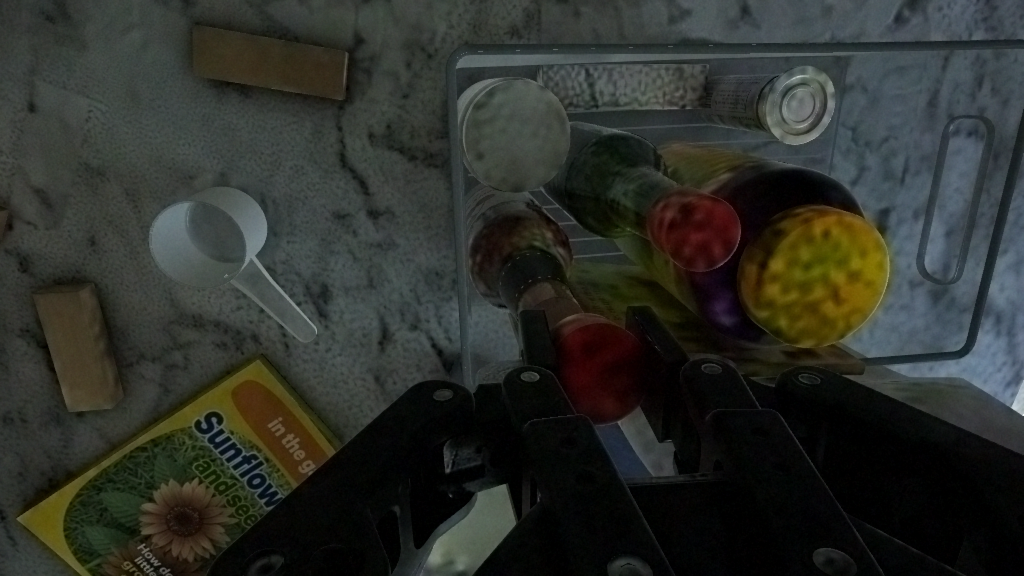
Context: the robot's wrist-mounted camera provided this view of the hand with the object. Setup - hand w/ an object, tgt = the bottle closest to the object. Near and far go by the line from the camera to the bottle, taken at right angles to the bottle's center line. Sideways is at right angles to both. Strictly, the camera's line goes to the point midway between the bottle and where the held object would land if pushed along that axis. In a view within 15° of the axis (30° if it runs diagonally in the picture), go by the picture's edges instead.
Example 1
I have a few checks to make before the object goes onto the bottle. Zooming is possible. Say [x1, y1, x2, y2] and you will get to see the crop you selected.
[460, 220, 710, 470]
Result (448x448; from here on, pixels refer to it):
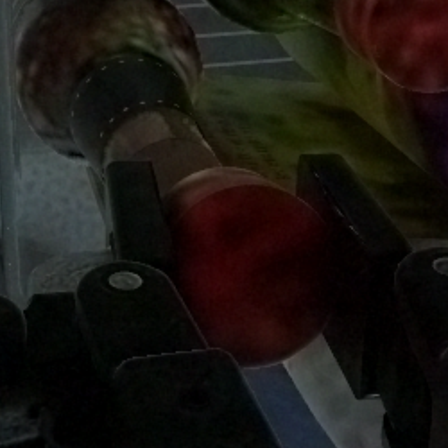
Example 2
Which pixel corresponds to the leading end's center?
(224, 248)
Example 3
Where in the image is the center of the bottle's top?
(171, 191)
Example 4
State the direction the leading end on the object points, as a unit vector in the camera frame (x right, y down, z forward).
[-0.06, -0.04, 1.00]
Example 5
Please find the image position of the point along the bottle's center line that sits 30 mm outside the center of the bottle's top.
(209, 262)
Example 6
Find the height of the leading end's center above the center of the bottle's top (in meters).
0.034
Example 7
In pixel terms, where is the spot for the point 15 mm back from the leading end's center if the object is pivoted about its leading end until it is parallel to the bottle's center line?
(250, 293)
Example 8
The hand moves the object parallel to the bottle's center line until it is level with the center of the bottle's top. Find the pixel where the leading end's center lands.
(178, 169)
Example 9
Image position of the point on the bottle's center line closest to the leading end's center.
(216, 274)
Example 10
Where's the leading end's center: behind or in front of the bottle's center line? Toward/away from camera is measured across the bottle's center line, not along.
in front
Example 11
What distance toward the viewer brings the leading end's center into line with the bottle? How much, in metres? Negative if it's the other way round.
-0.003
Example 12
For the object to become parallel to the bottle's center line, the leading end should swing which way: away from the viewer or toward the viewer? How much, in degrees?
16° toward
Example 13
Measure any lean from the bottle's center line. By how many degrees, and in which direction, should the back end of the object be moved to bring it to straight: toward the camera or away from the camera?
16°, away from the camera
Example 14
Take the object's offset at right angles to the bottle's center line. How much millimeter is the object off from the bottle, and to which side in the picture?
3 mm to the right
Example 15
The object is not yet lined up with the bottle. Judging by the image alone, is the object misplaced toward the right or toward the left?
Toward the right
